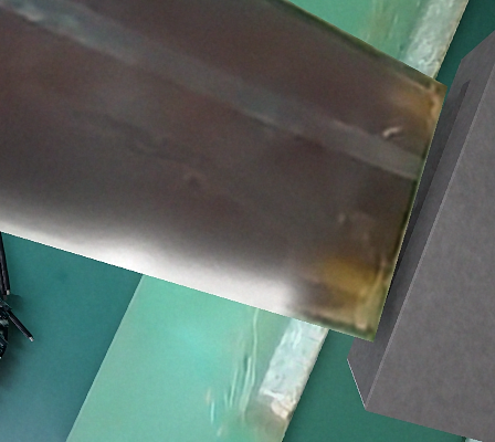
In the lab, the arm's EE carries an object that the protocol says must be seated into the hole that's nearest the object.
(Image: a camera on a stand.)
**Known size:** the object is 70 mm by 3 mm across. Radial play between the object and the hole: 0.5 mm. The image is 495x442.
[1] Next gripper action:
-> Twist the object 10° clockwise, as seen from its back end. Shift the object 0.8 mm up in the image and 1.6 mm farther from the camera. Then push it straight in.
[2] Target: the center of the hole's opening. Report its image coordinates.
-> [419, 204]
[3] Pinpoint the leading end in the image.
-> [411, 204]
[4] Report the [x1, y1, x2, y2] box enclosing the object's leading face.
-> [369, 87, 449, 342]
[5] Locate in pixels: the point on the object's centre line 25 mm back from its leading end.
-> [322, 166]
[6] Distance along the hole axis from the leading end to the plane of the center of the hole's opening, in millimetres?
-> 2.7 mm
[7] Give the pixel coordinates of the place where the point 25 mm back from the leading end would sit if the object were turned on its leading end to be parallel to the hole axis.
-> [322, 166]
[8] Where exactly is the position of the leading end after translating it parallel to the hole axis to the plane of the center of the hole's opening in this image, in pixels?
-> [420, 208]
